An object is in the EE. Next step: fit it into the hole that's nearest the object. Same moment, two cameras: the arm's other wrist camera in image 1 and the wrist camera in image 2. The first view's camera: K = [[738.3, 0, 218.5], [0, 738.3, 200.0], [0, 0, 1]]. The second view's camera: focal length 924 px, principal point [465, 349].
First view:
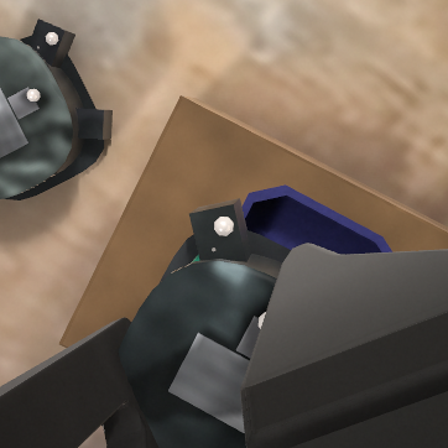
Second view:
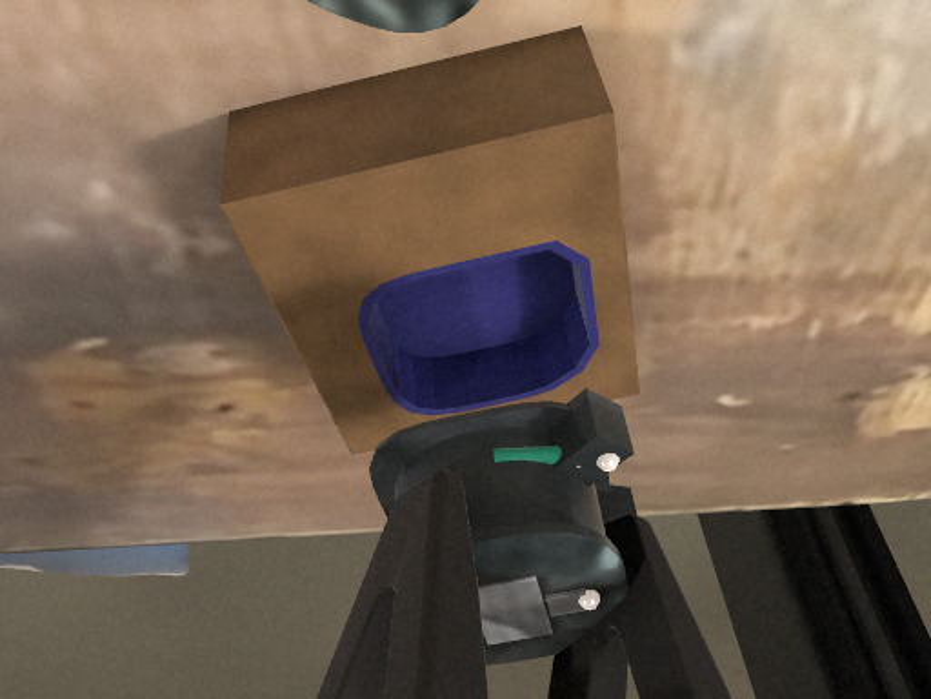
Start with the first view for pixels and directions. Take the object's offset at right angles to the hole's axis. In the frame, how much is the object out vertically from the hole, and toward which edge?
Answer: 3.9 mm, toward the top edge
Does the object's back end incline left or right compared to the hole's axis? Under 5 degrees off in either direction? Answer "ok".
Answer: ok
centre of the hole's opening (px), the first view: [299, 303]
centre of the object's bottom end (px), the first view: [256, 335]
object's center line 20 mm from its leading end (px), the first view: [242, 377]
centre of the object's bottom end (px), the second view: [505, 481]
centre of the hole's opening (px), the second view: [483, 338]
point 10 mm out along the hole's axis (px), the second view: [490, 380]
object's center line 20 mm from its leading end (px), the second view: [521, 600]
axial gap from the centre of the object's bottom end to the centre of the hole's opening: 36.6 mm
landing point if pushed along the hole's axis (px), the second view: [476, 309]
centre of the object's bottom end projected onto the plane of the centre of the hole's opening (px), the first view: [265, 284]
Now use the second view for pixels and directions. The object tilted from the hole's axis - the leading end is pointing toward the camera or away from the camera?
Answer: away
